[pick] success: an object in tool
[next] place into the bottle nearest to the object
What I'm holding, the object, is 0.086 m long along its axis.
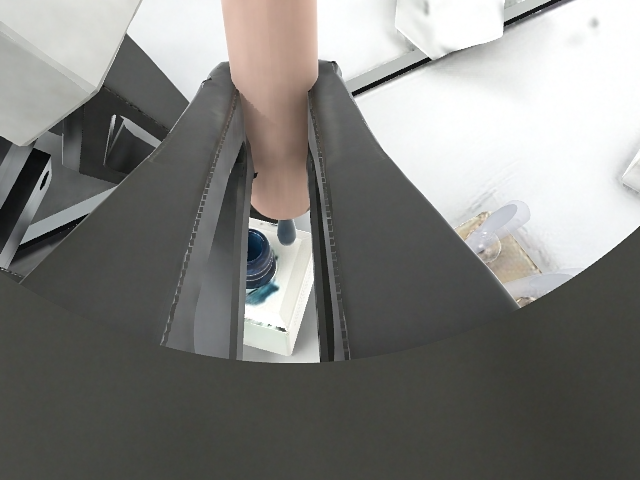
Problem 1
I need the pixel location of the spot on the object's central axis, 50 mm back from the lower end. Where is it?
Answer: [278, 117]
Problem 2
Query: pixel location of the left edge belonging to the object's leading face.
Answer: [278, 241]
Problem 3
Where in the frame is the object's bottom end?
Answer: [287, 240]
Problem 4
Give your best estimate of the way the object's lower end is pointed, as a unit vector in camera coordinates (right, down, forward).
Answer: [-0.01, 0.44, 0.90]
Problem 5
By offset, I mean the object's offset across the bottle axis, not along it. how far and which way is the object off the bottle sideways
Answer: 10.3 mm right
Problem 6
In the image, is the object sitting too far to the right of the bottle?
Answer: Yes
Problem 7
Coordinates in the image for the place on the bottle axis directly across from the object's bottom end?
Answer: [245, 240]
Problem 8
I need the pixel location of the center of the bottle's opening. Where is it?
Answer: [247, 247]
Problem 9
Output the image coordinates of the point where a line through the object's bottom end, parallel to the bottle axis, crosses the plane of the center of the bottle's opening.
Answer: [287, 246]
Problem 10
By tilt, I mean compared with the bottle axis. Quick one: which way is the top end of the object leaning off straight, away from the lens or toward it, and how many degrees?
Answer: Away from the lens, 2°
